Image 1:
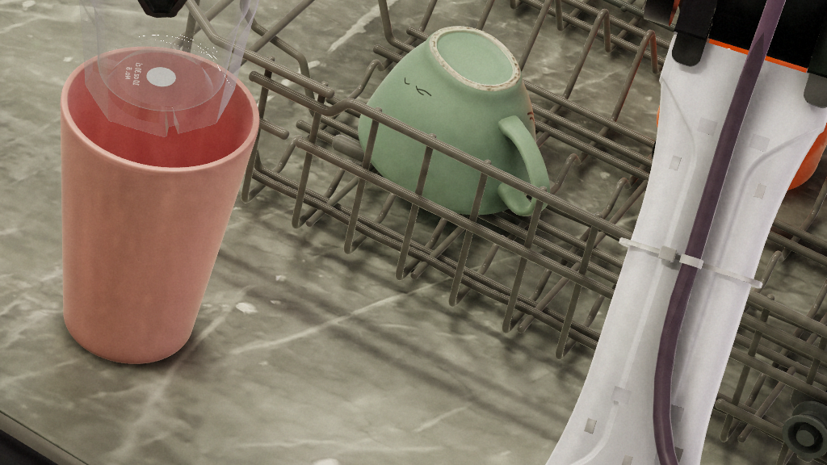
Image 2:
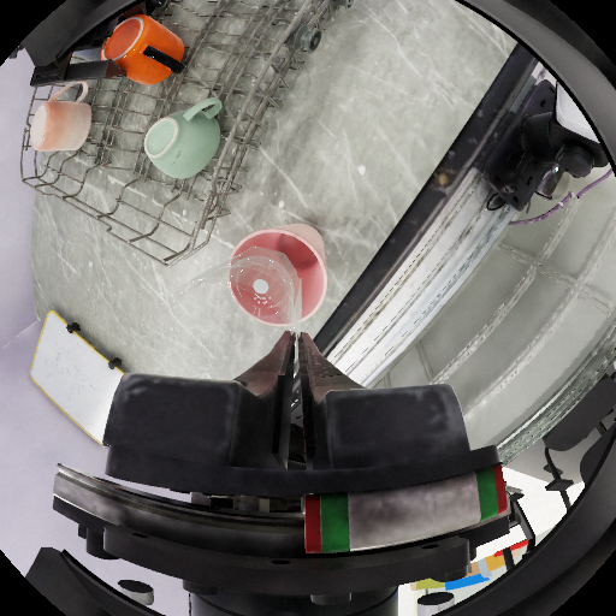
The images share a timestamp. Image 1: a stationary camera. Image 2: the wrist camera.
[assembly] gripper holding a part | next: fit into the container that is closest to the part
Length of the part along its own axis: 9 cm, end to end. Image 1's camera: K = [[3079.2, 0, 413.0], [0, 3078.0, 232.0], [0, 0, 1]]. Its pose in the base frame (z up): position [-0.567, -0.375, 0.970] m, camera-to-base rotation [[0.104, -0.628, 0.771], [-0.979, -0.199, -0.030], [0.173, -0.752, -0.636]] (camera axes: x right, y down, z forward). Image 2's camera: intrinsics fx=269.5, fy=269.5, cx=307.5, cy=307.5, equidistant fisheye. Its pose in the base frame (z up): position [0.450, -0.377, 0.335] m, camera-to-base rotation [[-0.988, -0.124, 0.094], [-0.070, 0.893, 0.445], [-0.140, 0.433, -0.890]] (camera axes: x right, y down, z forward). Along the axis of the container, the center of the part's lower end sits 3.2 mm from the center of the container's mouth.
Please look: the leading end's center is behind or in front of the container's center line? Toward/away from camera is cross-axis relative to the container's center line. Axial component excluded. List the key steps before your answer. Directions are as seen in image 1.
Image 1: leading end at (160, 87), container at (160, 107)
Image 2: leading end at (262, 283), container at (274, 280)
Let g be the gap along the axis, d the offset away from image 1's camera, and s the offset to the right in image 1
s ≈ -1.6 mm
In image 1 it looks 8.5 mm out along the axis: 0.79 g + 0.62 d = 8.5
In image 2 it looks -6.9 mm across the axis (right is positive): -0.8 d - 0.6 s = -6.9
Solving: g = 3.0 mm, d = 9.8 mm
=> Behind
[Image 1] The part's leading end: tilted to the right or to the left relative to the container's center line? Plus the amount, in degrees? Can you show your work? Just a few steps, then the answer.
Leading end at (160, 87)
30 mm back along its center line: (165, 35)
If it were straight, that would be at (168, 33)
The difference has a component of 2.9 px to the left
At about 2.31 px/mm, that's 2.9 / 2.31 = 1.3 mm
Its rear end leans asin(1.3 / 30) = 2° that way, so its leading end points to the right
=> 2° right
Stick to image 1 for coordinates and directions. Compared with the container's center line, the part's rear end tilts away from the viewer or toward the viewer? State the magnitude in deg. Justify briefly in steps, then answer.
If it were straight, the part would be seen about 52° from end-on
It's seen about 49° from end-on
Its rear end leans 52 - 49 = 3° toward the viewer, so its leading end points away from the viewer
=> 3° toward
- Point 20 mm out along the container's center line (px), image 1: (166, 71)
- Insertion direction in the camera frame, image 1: [-0.17, 0.75, 0.64]
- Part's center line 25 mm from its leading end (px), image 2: (255, 296)
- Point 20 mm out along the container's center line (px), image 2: (268, 289)
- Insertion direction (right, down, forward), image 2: [0.14, -0.43, 0.89]
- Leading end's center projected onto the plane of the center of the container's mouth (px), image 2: (263, 282)
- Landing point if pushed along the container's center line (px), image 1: (159, 93)
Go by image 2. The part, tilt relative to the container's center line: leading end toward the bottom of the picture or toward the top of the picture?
Up
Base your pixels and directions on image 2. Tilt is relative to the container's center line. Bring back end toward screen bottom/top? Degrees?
Toward screen top, 2°
